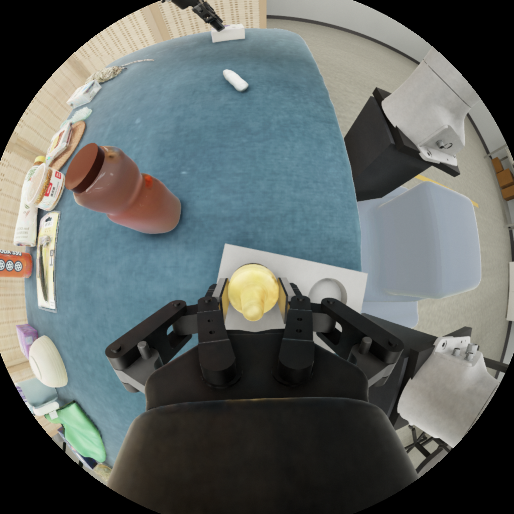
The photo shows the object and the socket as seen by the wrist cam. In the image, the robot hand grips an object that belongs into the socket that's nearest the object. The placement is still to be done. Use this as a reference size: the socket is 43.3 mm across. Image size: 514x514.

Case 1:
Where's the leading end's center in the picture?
(253, 287)

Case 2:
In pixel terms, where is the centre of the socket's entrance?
(252, 286)

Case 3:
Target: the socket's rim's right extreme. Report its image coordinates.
(276, 286)

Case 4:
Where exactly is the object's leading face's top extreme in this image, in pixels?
(253, 263)

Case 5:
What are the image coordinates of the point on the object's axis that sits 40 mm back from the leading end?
(253, 307)

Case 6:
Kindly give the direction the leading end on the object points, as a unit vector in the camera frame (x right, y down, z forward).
[-0.02, -0.18, 0.98]

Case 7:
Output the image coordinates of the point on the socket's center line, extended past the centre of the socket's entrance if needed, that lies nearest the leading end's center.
(252, 287)

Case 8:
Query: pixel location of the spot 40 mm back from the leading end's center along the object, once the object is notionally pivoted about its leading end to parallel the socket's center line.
(252, 291)

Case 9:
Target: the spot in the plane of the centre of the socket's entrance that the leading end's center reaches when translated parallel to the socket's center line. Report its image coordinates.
(253, 286)

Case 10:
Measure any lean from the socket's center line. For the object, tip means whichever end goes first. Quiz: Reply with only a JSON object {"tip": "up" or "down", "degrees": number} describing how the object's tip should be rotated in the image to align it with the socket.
{"tip": "down", "degrees": 15}

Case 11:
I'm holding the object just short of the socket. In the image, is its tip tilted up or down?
Up

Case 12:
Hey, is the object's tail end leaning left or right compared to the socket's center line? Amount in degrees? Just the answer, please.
Right, 1 degree
